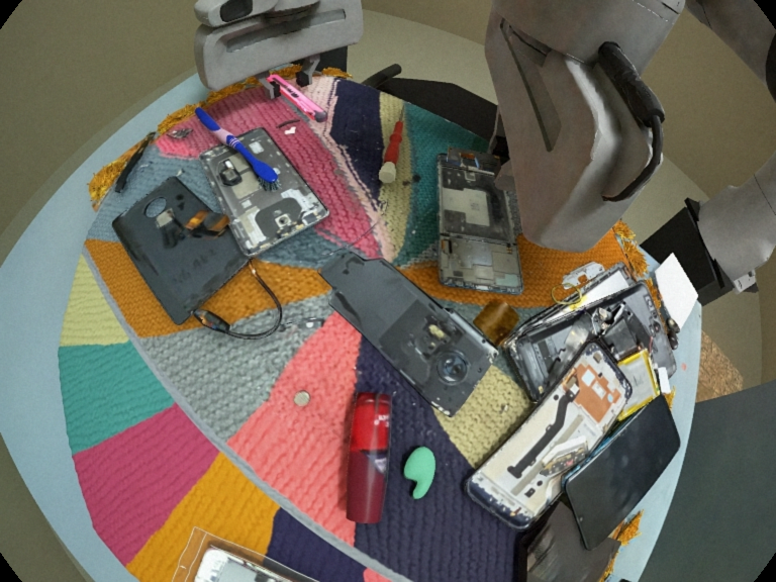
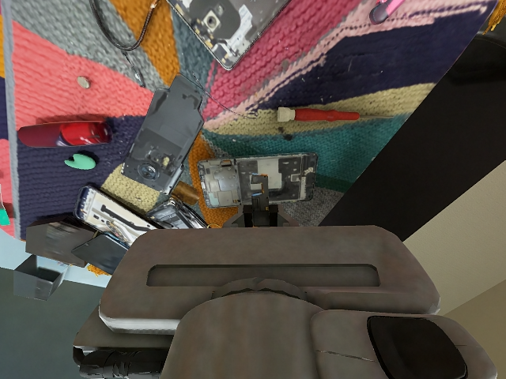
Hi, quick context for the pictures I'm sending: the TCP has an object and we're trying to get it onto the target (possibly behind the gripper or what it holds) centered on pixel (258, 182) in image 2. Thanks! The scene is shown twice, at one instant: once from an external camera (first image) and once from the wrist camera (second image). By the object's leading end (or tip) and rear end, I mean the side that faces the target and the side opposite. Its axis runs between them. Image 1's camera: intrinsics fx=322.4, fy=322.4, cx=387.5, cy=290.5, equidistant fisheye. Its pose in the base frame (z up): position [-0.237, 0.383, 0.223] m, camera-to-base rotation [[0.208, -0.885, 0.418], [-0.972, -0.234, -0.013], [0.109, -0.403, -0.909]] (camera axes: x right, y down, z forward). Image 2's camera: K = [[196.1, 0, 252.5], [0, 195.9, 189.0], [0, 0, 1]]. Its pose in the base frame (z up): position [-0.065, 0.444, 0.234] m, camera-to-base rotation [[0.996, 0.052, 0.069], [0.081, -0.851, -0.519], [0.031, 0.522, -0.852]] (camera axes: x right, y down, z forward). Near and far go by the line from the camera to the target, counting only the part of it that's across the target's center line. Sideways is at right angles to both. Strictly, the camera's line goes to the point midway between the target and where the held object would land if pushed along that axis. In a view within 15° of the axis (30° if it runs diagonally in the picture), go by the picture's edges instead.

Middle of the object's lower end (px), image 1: (488, 163)
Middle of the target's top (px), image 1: (477, 213)
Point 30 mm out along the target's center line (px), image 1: (489, 192)
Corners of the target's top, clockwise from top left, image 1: (436, 151), (503, 165), (524, 295), (437, 284)
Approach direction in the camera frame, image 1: [-0.11, 0.40, 0.91]
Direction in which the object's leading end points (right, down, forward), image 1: [-0.09, 0.35, 0.93]
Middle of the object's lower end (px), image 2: (260, 201)
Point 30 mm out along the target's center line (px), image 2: (260, 194)
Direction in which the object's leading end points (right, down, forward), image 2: [0.03, -0.52, 0.86]
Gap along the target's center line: 63.0 mm
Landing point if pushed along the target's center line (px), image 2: (257, 174)
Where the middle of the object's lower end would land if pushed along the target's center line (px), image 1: (464, 212)
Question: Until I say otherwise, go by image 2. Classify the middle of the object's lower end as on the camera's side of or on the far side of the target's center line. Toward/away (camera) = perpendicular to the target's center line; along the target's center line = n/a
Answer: Camera's side
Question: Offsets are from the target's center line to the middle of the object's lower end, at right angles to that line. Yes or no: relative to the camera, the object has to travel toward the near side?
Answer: No
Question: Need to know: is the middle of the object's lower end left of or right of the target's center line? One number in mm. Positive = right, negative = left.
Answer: -0.2
